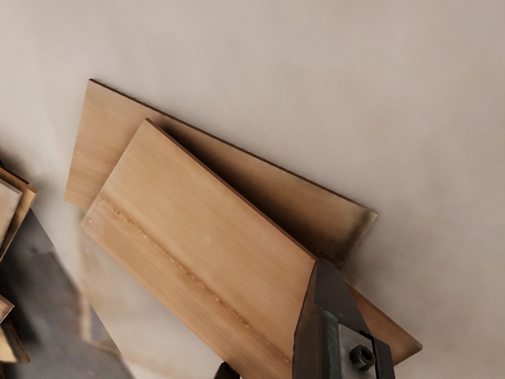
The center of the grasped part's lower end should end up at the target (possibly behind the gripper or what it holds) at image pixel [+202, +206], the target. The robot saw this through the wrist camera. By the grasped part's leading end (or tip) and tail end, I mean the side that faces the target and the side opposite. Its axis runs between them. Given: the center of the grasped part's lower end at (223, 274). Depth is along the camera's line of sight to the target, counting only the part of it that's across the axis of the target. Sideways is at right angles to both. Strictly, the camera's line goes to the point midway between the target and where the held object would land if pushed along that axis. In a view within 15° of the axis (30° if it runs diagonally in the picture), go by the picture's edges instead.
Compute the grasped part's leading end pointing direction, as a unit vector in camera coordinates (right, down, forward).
[0.45, -0.29, 0.84]
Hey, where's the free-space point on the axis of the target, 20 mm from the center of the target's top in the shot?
(183, 234)
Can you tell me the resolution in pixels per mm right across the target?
2.6
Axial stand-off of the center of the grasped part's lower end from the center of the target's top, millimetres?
18.4 mm
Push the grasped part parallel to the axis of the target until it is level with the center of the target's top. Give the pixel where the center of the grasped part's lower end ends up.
(238, 245)
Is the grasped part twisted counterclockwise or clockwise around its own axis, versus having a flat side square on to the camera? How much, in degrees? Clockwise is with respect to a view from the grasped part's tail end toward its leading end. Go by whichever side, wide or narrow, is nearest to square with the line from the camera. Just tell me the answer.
Counterclockwise, 4°
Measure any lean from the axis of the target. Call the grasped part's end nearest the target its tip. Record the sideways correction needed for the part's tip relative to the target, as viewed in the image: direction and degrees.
Left, 12°
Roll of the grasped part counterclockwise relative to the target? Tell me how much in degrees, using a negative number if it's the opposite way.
-9
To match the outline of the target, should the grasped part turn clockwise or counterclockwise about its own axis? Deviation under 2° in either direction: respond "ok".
Counterclockwise
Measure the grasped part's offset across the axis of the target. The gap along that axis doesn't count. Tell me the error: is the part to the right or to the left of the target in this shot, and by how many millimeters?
To the right, 19.6 millimeters
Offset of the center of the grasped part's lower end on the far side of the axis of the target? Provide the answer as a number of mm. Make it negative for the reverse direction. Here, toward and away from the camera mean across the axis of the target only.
7.6
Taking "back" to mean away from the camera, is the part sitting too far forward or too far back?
too far back
